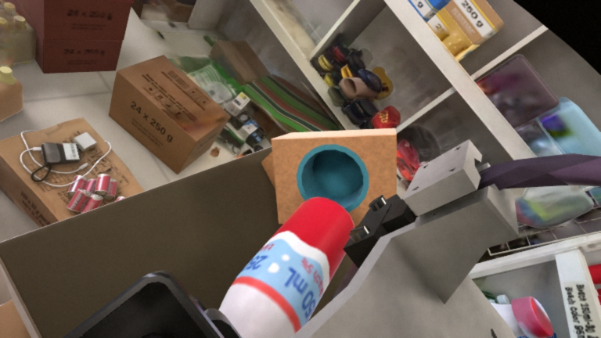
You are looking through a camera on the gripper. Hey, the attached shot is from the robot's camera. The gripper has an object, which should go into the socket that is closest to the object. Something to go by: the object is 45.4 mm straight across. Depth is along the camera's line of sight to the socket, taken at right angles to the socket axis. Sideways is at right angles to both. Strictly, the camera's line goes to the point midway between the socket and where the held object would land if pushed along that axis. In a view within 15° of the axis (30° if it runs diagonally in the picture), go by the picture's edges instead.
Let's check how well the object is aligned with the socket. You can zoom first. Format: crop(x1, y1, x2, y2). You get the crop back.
crop(140, 48, 430, 338)
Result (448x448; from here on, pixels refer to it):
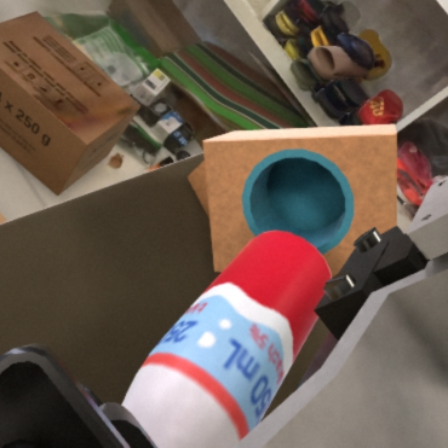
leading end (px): x=290, y=267
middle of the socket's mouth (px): x=296, y=205
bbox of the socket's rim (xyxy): [249, 157, 345, 250]
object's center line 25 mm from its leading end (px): x=266, y=300
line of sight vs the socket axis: 18 degrees
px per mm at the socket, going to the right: 2.0
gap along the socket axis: 10 mm
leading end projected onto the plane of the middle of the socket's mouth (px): x=294, y=259

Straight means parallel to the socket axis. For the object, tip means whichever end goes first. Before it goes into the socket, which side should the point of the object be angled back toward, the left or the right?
It should be angled back toward the left.

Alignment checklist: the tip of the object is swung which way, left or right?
right

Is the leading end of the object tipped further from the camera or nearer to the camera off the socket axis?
nearer

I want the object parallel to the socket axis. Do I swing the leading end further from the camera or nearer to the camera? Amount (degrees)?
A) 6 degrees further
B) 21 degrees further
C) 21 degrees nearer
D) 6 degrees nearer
B

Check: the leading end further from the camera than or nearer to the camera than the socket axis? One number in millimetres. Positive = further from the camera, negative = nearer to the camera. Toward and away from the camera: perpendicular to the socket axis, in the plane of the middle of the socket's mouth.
26

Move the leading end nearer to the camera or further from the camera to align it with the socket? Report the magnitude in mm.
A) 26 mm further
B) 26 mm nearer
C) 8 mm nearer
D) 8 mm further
B
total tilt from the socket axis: 21 degrees
